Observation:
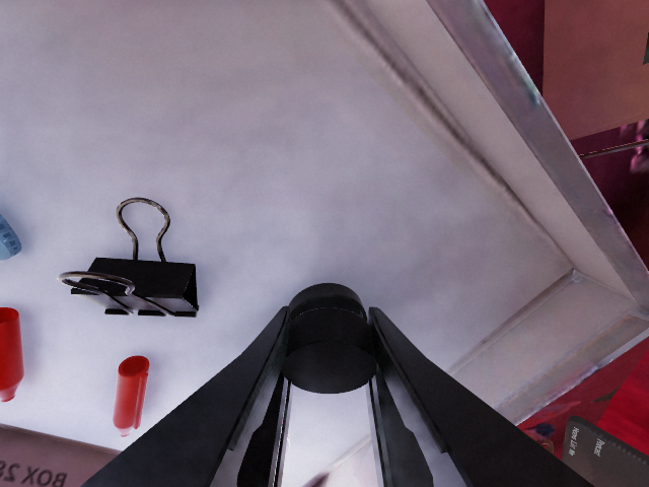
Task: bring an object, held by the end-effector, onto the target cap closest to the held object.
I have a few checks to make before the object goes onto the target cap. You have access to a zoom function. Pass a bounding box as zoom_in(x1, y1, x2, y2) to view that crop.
zoom_in(230, 260, 400, 430)
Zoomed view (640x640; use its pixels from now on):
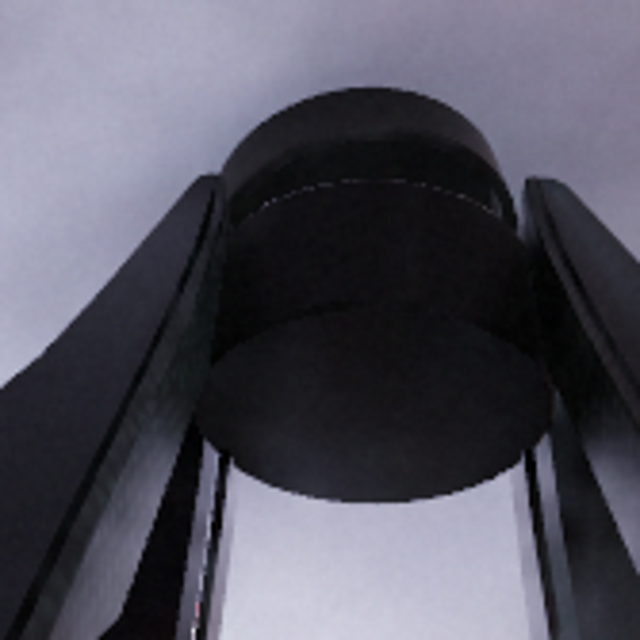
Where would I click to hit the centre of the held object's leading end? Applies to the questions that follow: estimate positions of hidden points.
[372, 287]
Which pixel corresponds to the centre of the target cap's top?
[366, 256]
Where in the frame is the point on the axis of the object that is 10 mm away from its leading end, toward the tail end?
[373, 384]
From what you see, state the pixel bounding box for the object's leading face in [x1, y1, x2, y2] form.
[211, 176, 535, 378]
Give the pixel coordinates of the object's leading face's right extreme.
[535, 275]
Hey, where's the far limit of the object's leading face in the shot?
[392, 378]
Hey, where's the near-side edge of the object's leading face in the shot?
[348, 177]
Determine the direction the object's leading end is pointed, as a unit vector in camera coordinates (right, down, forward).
[0.00, -0.56, 0.83]
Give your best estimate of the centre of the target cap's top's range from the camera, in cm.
10.3 cm
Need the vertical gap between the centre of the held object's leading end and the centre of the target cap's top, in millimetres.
3.9
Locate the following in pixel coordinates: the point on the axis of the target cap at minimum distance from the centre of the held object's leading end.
[372, 284]
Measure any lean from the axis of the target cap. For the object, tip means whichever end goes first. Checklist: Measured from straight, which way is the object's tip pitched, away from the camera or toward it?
The tip is pitched 8° toward the camera.
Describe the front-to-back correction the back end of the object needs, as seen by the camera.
Leaning toward the camera
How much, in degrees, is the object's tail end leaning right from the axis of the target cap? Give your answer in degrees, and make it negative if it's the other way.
-8
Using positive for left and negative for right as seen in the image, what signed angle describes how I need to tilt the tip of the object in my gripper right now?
8°
